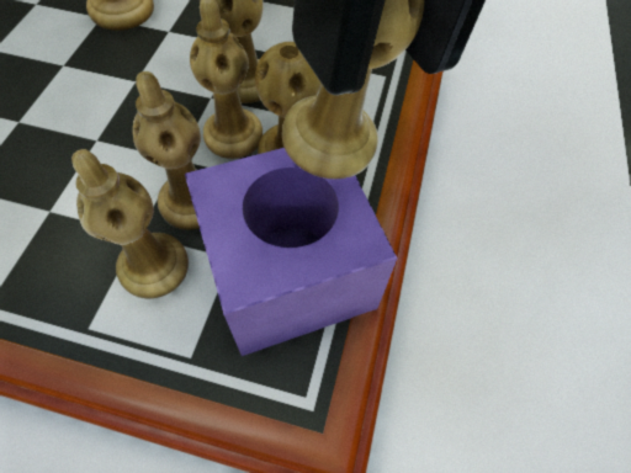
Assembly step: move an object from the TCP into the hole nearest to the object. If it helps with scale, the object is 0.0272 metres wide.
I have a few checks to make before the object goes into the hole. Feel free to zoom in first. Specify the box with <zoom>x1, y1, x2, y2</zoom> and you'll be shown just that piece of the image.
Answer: <zoom>140, 0, 430, 290</zoom>
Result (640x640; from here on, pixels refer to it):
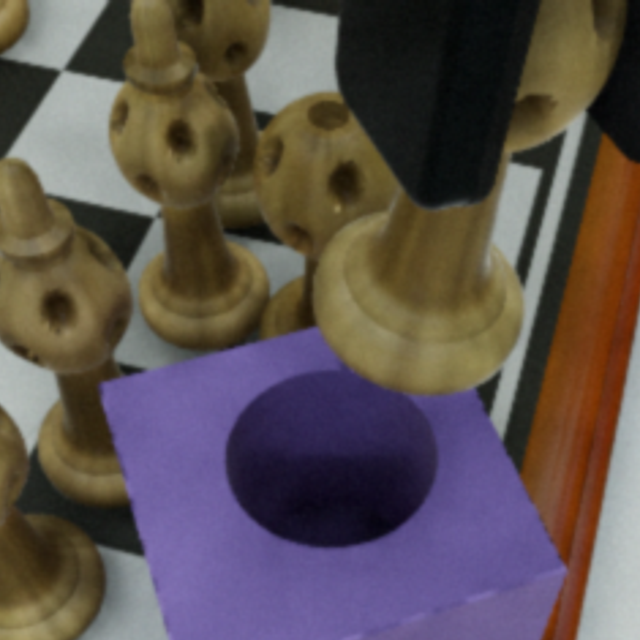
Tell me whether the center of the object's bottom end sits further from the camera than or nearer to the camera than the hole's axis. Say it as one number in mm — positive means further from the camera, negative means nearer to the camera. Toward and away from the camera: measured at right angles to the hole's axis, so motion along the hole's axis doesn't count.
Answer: 9
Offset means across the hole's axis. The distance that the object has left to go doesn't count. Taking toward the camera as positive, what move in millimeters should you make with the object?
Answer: 9 mm
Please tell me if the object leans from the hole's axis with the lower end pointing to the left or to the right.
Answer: left
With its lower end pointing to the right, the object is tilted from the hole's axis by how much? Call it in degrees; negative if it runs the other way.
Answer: -9
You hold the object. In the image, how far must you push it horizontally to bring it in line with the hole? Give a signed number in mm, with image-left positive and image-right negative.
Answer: +11 mm
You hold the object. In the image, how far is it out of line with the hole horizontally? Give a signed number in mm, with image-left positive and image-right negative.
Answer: -11 mm
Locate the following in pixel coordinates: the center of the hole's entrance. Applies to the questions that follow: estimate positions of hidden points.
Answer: (331, 454)
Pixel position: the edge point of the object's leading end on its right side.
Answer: (514, 328)
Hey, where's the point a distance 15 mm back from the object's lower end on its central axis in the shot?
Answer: (439, 232)
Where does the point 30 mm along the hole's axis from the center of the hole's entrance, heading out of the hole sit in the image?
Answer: (326, 310)
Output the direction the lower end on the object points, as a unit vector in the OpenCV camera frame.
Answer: [-0.18, 0.48, 0.86]
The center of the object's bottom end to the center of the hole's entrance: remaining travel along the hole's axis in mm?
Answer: 19 mm
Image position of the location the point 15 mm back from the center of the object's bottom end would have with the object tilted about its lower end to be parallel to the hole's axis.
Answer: (420, 229)
